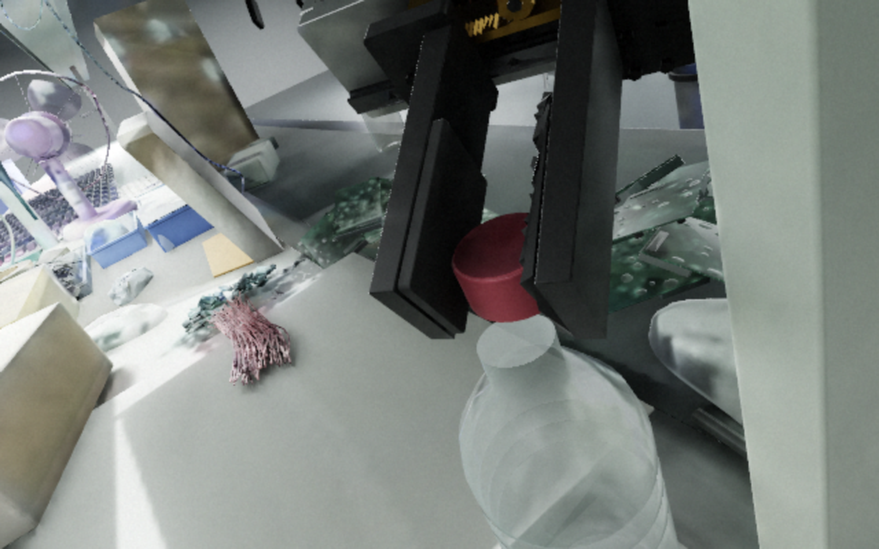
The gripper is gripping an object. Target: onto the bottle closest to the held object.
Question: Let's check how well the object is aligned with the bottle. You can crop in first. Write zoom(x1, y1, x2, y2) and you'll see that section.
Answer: zoom(410, 160, 670, 420)
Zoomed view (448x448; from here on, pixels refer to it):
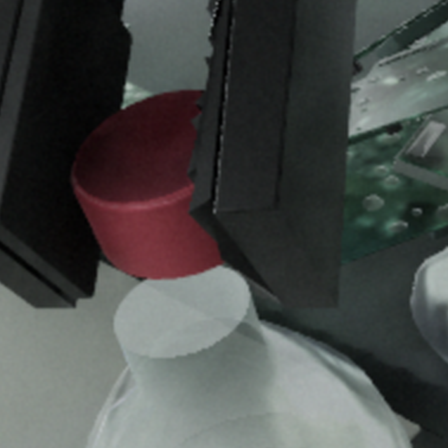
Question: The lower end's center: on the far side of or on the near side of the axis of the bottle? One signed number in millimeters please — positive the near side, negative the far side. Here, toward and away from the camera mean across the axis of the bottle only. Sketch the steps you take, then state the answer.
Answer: Lower end at [186, 218], bottle at [180, 307]
Gap along the axis ≈ 18.3 mm
Pushed straight on, it lands at [219, 315]
Its miss has a component of 19.2 px to the near side
Scale that way ≈ 4.1 px/mm
Offset = 19.2 / 4.1 = 4.7 mm
=> 4.7
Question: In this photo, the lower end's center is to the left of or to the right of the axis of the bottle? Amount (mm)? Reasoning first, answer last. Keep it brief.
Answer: Lower end at [186, 218], bottle at [180, 307]
Gap along the axis ≈ 18.3 mm
Pushed straight on, it lands at [219, 315]
Its miss has a component of 34.3 px right
Scale that way ≈ 6.53 px/mm
Offset = 34.3 / 6.53 = 5.3 mm
=> 5.3 mm right
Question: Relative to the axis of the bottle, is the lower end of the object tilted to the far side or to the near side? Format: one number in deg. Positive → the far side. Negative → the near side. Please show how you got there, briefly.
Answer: Lower end at [186, 218]
10 mm back along its center line: [165, 165]
If it were straight, that would be at [166, 160]
The difference has a component of 4.0 px to the near side
At about 3.56 px/mm, that's 4.0 / 3.56 = 1.1 mm
Its tail end leans asin(1.1 / 10) = 6° that way, so its lower end points to the far side
=> 6
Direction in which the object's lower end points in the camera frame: [0.38, 0.73, 0.56]
